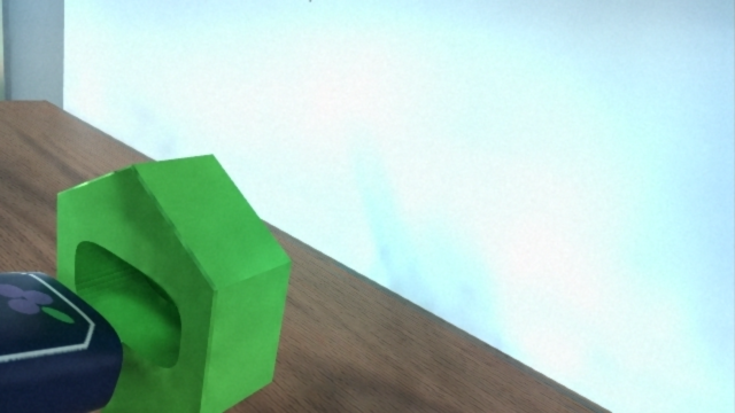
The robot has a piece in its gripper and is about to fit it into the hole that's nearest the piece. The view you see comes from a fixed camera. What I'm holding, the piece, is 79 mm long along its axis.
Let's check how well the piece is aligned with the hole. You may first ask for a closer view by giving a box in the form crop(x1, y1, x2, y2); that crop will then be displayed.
crop(0, 113, 300, 413)
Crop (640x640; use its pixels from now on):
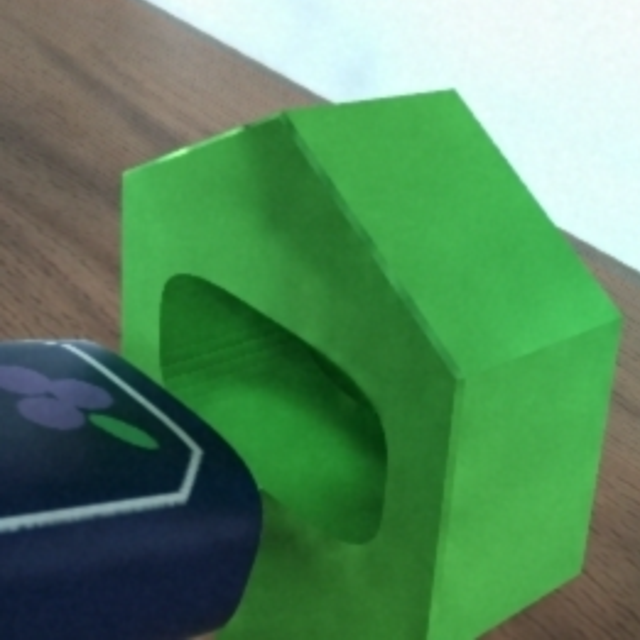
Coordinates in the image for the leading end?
(143, 477)
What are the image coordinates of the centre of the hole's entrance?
(263, 403)
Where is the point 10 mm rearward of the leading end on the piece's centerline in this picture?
(46, 490)
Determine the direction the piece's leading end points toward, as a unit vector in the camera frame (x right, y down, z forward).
[0.49, 0.08, 0.87]
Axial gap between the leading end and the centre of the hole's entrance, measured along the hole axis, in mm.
11.8 mm
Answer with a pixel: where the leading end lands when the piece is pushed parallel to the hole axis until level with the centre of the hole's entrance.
(245, 439)
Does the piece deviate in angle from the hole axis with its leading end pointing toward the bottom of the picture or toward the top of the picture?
down
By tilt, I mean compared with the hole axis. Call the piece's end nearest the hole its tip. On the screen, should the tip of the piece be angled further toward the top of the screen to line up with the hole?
Yes
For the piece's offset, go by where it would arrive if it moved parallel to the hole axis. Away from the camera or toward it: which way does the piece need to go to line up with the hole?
toward
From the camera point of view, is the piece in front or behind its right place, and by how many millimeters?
Behind, 6.3 mm
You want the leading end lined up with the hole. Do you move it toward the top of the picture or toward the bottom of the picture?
up
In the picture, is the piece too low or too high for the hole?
It's too low in the picture.
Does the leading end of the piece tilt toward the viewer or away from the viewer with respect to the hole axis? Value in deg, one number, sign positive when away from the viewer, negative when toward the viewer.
9.4
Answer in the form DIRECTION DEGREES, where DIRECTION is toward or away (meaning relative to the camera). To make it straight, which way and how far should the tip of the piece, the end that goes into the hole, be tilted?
toward 9.4
